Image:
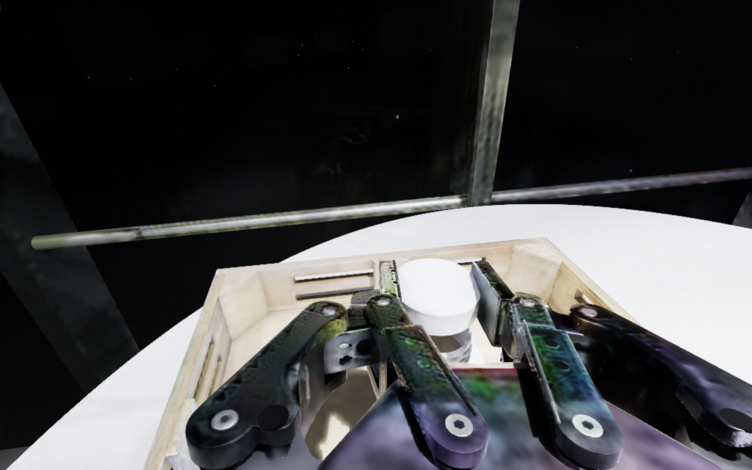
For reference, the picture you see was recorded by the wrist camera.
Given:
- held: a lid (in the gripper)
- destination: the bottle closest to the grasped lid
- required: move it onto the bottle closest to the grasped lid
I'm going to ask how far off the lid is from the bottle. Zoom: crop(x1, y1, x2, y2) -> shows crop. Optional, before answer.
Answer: crop(360, 240, 530, 410)
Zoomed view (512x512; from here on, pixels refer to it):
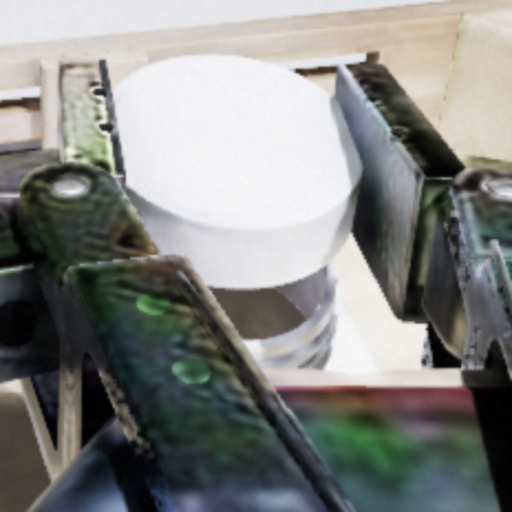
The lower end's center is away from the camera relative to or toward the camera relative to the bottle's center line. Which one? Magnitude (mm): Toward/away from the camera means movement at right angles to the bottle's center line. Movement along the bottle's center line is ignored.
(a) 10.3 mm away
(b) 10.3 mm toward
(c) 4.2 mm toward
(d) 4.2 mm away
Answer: c
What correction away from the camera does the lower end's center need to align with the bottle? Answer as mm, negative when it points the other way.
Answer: 4.2
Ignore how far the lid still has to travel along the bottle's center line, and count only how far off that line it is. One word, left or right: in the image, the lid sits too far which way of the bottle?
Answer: left
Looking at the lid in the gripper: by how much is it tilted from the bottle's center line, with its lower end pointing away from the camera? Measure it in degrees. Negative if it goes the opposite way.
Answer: 0
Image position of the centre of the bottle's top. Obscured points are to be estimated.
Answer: (230, 263)
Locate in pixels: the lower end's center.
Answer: (220, 190)
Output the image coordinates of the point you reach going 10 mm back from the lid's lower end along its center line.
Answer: (227, 140)
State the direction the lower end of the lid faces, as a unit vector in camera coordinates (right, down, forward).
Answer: [-0.02, 0.85, 0.53]
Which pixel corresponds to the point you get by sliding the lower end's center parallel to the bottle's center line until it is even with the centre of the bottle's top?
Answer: (212, 279)
